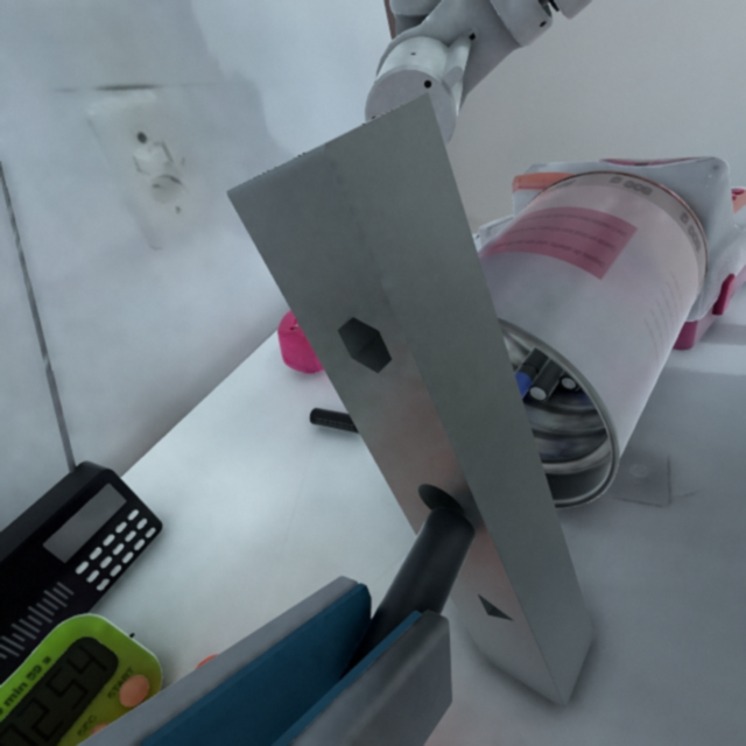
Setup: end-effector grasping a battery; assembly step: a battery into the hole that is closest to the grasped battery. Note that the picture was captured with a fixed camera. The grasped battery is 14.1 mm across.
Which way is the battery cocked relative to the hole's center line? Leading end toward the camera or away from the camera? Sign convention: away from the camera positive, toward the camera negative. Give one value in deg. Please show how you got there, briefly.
Leading end at (454, 519)
20 mm back along its center line: (424, 580)
If it were straight, that would be at (416, 577)
The difference has a component of 2.8 px toward the camera
At about 1.08 px/mm, that's 2.8 / 1.08 = 2.6 mm
Its tail end leans asin(2.6 / 20) = 7° that way, so its leading end points away from the camera
Answer: 7
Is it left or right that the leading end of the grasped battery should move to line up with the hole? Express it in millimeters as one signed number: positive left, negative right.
5.4
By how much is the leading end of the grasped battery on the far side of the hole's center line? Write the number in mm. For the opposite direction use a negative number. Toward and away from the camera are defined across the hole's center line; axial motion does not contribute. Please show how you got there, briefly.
Leading end at (454, 519), hole at (441, 504)
Gap along the axis ≈ 0.5 mm
Pushed straight in, it lands at (455, 518)
Its miss has a component of 3.0 px away from the camera
Scale that way ≈ 1.42 px/mm
Offset = 3.0 / 1.42 = 2.1 mm
Answer: 2.1
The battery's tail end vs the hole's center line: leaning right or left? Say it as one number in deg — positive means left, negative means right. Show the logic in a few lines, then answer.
Leading end at (454, 519)
20 mm back along its center line: (424, 580)
If it were straight, that would be at (416, 577)
The difference has a component of 8.0 px right
At about 4.03 px/mm, that's 8.0 / 4.03 = 2.0 mm
Its tail end leans asin(2.0 / 20) = 6° that way, so its leading end points left
Answer: -6
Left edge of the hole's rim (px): (418, 487)
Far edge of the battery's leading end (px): (447, 529)
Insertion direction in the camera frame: [0.61, -0.60, 0.52]
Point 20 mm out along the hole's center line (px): (402, 560)
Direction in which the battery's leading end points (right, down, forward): [0.51, -0.57, 0.65]
